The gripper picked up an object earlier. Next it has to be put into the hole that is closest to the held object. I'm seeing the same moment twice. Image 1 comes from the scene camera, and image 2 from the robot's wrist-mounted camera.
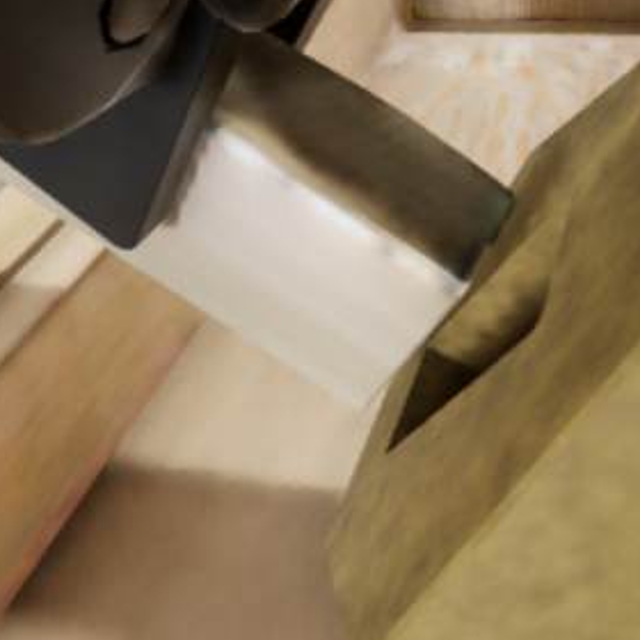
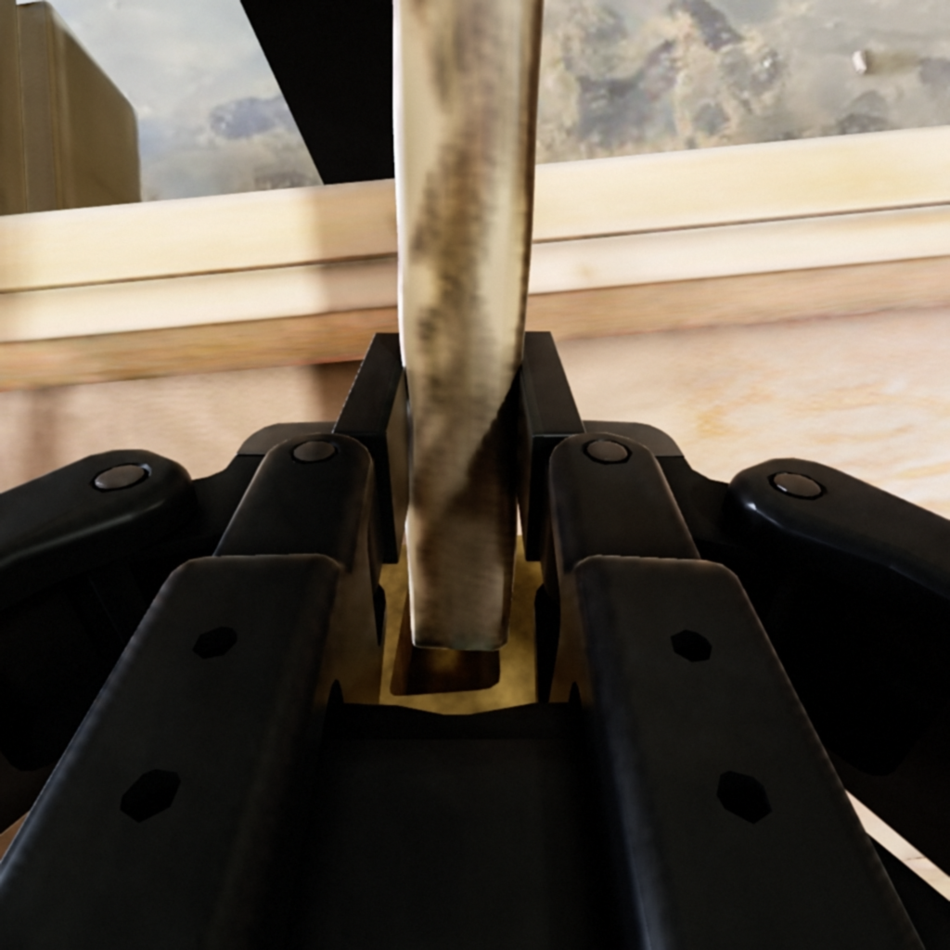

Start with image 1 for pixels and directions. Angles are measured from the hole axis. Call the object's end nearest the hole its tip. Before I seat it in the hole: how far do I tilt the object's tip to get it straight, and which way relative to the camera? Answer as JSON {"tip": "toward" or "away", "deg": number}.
{"tip": "away", "deg": 5.5}
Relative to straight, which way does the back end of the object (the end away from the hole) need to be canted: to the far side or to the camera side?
Camera side
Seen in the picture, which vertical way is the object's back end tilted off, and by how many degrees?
Up, 3.9°
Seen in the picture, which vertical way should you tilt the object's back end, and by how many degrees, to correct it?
Down, 3.9°
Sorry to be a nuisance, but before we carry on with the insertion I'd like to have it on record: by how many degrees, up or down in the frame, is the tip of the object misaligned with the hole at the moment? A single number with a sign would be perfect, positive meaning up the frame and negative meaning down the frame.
-3.9°
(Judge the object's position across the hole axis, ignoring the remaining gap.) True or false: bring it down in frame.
True
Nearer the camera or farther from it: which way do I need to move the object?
Nearer the camera.
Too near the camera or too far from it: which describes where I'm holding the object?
Too far from it.
